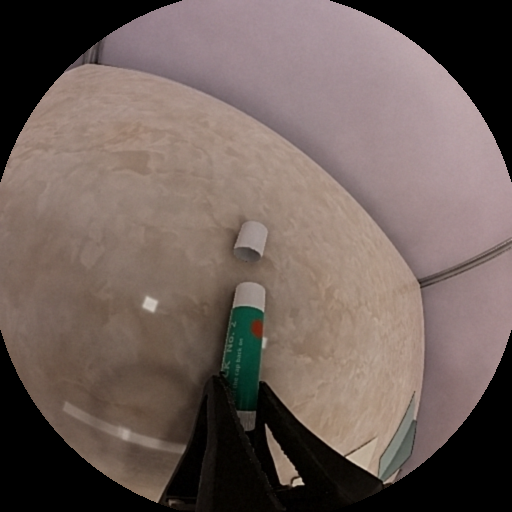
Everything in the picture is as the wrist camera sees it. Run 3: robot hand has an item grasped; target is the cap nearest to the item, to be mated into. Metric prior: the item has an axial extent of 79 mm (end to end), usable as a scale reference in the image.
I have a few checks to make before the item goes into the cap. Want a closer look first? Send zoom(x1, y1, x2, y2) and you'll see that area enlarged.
zoom(150, 210, 390, 450)
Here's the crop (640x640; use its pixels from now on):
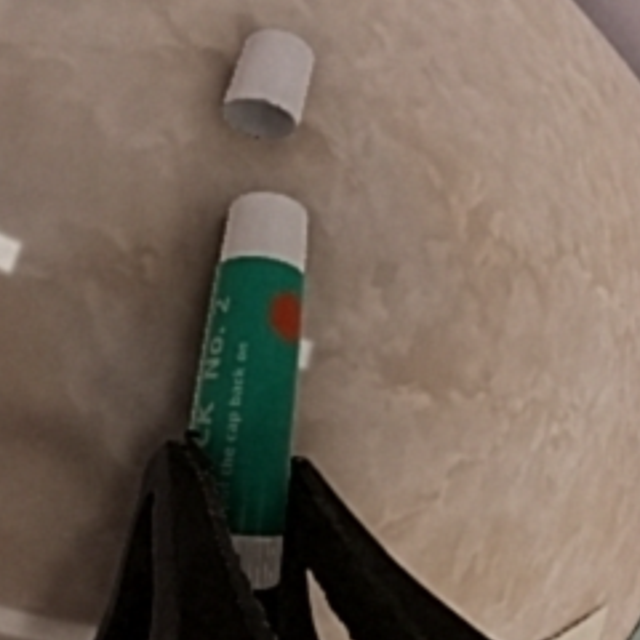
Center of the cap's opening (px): [259, 119]
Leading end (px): [268, 213]
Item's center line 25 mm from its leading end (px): [256, 315]
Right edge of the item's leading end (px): [306, 220]
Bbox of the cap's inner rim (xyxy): [224, 97, 295, 138]
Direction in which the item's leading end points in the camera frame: [0.09, -0.73, 0.67]
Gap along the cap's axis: 22 mm
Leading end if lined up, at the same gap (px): [235, 201]
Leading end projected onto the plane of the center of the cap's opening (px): [289, 131]
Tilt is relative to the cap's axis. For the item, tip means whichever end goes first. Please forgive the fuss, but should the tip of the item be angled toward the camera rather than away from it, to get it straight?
Yes
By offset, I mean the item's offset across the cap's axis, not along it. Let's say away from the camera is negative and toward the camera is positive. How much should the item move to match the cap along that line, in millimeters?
+2 mm
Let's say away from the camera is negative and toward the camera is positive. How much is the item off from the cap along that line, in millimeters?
-2 mm
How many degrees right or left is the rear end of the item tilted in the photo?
6° right.
